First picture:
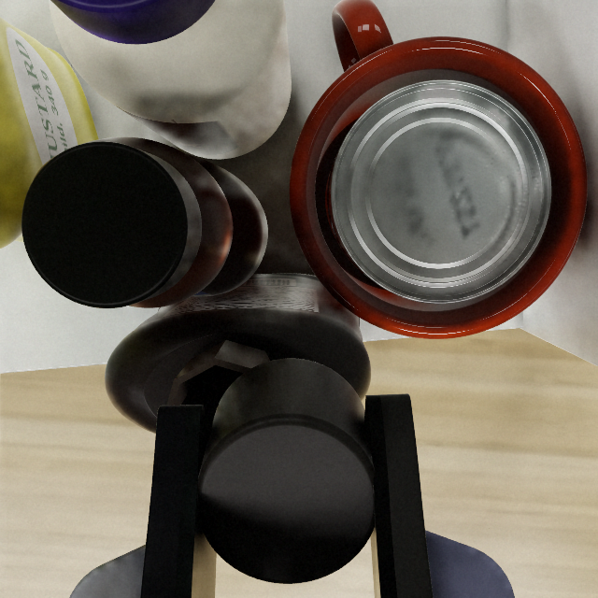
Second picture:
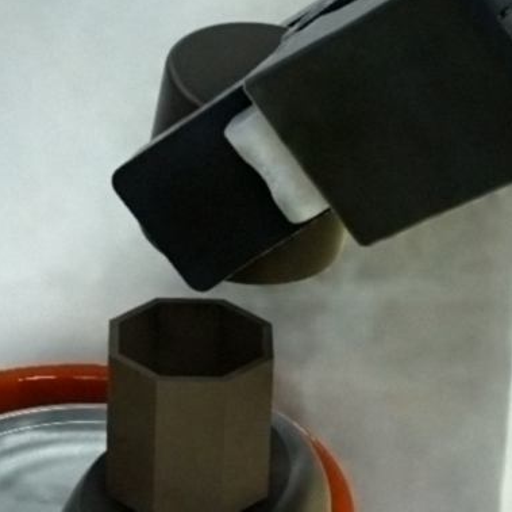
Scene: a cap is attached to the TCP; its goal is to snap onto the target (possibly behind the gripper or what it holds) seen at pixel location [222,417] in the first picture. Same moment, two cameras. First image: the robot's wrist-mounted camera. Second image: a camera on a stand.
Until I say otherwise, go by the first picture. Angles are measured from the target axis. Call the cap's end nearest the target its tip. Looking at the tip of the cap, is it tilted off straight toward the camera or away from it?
Toward

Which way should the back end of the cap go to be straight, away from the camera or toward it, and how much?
Toward the camera, 7 degrees.

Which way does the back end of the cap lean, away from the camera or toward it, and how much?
Away from the camera, 7 degrees.

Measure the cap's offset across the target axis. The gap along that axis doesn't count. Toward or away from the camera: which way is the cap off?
Toward the camera

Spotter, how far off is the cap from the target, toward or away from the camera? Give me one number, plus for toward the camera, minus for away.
+3.4 mm

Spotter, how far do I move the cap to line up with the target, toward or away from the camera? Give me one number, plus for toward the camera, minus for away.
-3.4 mm

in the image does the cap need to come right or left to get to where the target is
left

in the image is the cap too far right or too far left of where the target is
too far right

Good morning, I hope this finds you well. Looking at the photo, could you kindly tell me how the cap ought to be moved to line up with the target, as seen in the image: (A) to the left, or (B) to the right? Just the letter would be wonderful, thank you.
A
